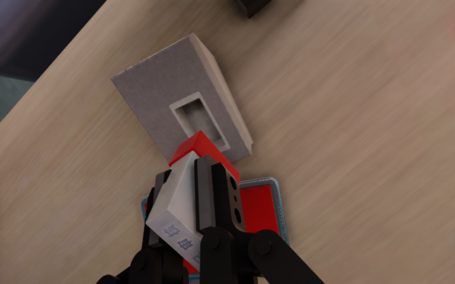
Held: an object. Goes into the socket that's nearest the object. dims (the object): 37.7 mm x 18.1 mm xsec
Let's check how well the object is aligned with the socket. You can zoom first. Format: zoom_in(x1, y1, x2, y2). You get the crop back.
zoom_in(120, 64, 340, 284)
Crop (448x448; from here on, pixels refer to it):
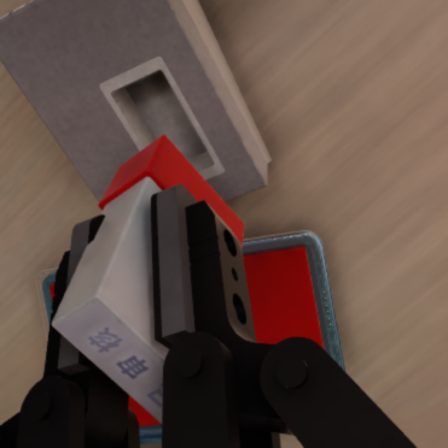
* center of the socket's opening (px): [164, 129]
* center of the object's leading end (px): [183, 196]
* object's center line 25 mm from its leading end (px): [168, 245]
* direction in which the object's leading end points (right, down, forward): [0.10, -0.45, 0.89]
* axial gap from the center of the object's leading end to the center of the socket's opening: 34.1 mm
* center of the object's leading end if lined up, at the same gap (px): [145, 180]
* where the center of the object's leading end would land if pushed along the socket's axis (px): [195, 144]
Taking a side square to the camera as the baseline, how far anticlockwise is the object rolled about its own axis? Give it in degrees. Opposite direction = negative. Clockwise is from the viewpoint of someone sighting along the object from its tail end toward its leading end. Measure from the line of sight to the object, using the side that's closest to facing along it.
-35
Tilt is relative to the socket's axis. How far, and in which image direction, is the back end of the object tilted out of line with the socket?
2° to the left
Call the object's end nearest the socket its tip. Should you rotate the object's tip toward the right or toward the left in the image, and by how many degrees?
Toward the left, 2°
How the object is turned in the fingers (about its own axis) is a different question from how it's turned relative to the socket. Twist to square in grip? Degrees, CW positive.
+12°
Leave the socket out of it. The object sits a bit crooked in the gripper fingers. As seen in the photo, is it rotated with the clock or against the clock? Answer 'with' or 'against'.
against
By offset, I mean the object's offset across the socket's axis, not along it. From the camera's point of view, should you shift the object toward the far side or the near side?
The near side
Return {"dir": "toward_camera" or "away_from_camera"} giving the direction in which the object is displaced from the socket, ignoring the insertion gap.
{"dir": "away_from_camera"}
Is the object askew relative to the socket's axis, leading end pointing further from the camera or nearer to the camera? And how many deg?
2° further
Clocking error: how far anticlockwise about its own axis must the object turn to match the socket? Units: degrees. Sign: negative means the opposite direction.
-12
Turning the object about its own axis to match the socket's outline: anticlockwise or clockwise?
clockwise
